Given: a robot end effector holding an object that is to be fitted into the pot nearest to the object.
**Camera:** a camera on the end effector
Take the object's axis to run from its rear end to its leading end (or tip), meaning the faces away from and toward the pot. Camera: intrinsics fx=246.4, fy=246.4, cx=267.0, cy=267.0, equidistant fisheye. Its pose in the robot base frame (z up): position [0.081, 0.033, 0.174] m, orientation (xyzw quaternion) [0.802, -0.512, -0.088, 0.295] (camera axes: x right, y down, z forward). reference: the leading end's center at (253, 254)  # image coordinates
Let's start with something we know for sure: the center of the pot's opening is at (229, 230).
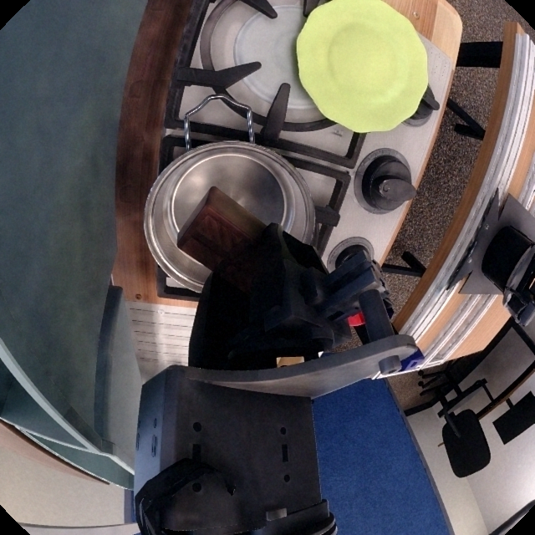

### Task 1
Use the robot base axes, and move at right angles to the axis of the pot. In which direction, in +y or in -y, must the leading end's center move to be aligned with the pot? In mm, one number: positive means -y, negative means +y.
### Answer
-9
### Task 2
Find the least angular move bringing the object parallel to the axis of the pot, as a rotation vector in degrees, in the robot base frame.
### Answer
[11, 12, 0]
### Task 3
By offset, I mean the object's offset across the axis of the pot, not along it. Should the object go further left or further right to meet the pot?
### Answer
left
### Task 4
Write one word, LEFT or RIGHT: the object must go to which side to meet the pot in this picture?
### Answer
LEFT
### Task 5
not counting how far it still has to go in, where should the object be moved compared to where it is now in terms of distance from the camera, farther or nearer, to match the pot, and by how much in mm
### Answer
nearer, 1 mm
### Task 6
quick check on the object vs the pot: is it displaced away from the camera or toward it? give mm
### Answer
away from the camera, 1 mm
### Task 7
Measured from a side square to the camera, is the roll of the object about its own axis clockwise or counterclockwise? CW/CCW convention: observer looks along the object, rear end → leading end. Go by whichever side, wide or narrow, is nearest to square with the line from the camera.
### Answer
Clockwise
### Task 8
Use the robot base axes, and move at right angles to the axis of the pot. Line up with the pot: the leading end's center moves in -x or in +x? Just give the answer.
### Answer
-x
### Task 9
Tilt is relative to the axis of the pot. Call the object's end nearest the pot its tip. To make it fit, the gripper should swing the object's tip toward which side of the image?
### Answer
Left
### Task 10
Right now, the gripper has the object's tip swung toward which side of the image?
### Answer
Right
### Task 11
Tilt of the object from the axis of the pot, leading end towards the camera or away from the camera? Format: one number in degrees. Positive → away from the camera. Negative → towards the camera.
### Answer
-5
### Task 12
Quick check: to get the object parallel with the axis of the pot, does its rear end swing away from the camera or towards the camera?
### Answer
Towards
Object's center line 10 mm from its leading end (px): (250, 268)
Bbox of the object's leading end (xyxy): [177, 183, 329, 305]
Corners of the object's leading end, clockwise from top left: (213, 183), (329, 274), (283, 305), (177, 234)
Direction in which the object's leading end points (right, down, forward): [0.11, -0.65, 0.75]
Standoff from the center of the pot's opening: 27 mm
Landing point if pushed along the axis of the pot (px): (248, 229)
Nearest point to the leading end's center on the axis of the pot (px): (231, 255)
